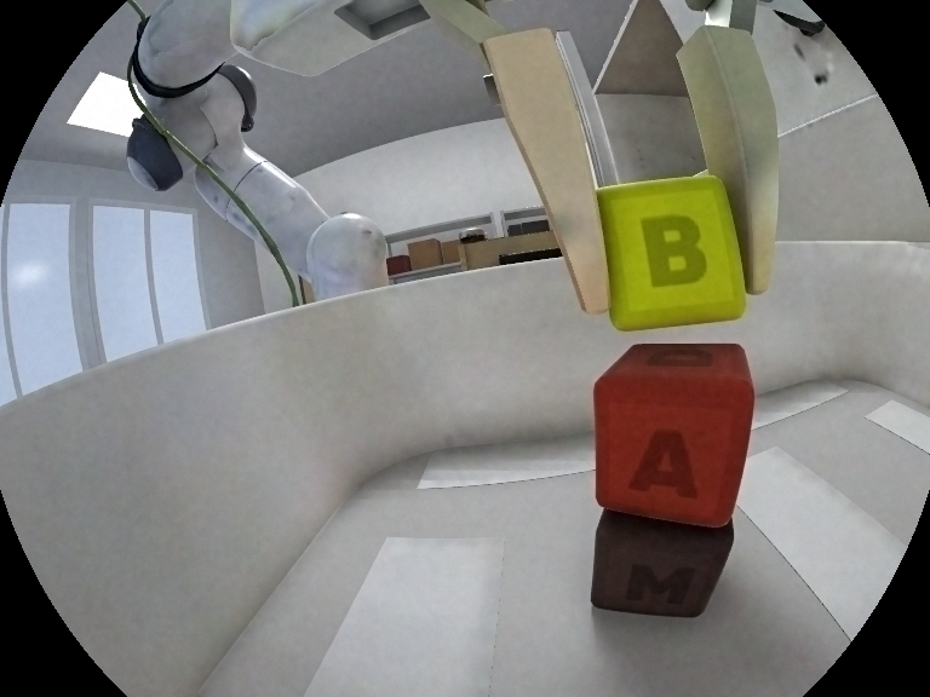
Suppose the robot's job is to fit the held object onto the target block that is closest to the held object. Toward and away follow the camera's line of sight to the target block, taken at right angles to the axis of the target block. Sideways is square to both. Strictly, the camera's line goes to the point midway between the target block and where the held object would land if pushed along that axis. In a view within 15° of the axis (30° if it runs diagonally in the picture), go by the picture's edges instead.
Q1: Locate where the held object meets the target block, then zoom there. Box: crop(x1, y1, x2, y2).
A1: crop(530, 160, 840, 470)
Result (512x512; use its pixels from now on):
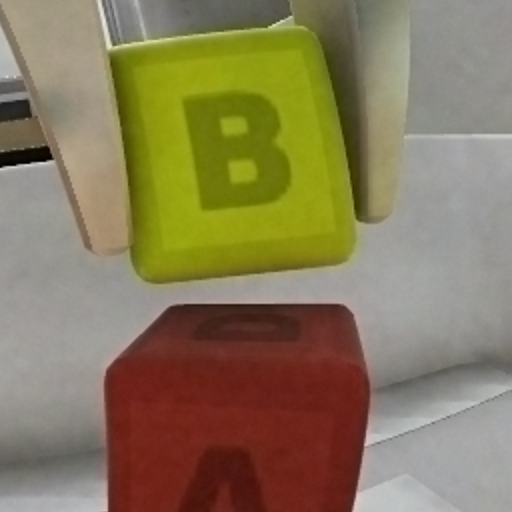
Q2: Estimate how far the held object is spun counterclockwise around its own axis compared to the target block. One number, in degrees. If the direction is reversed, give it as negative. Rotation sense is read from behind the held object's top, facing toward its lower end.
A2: 19
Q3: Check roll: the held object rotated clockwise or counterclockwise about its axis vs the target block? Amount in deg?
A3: Counterclockwise, 19°
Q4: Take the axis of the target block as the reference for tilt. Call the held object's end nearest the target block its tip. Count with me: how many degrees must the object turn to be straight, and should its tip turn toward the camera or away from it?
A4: 6 degrees, away from the camera.
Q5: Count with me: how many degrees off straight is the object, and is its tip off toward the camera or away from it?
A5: 6 degrees, toward the camera.
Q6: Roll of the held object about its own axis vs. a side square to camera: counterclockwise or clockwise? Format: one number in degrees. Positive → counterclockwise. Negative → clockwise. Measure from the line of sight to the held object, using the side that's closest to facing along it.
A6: 11
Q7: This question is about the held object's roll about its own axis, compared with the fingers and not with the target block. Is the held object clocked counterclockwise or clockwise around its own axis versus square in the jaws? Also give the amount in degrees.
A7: Clockwise, 8°
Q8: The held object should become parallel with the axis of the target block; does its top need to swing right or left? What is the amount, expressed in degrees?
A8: Right, 2°
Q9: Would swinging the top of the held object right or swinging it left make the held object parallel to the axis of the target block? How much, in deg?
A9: Right, 2°
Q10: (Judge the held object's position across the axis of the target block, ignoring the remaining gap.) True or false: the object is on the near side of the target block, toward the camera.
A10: False
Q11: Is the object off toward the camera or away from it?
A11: away
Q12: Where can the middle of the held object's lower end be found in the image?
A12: (233,269)
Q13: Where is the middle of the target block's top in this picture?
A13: (246,326)
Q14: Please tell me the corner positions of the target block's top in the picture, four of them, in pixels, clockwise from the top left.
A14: (104,360), (167,301), (349,299), (366,369)
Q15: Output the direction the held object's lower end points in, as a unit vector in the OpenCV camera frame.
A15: [0.14, 0.99, 0.07]
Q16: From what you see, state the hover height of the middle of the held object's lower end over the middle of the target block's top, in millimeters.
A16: 5.4 mm
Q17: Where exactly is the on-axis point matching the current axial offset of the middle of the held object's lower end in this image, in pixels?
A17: (245,288)
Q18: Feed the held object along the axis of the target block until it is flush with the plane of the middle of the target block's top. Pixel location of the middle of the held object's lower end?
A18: (234,302)
